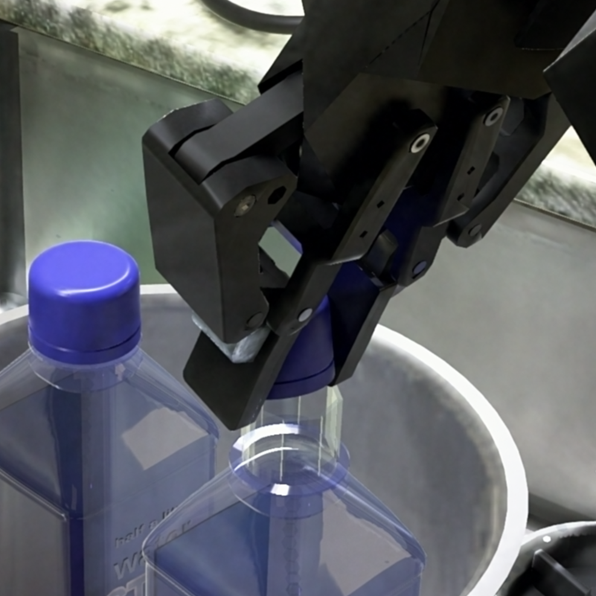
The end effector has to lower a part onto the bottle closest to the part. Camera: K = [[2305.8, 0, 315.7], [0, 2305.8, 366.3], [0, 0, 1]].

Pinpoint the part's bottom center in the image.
(273, 376)
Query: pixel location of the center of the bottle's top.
(292, 392)
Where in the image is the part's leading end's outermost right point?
(334, 373)
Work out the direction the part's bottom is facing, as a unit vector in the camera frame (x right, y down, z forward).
[0.05, 0.93, 0.36]
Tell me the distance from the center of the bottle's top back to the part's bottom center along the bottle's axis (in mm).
6.2 mm
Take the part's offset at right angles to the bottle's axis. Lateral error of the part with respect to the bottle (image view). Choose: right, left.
Left
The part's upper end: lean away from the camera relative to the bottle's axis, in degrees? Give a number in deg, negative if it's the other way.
14.1
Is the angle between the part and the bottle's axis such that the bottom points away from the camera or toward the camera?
toward
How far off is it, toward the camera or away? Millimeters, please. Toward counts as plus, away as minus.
+2.0 mm
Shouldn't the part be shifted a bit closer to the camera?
No
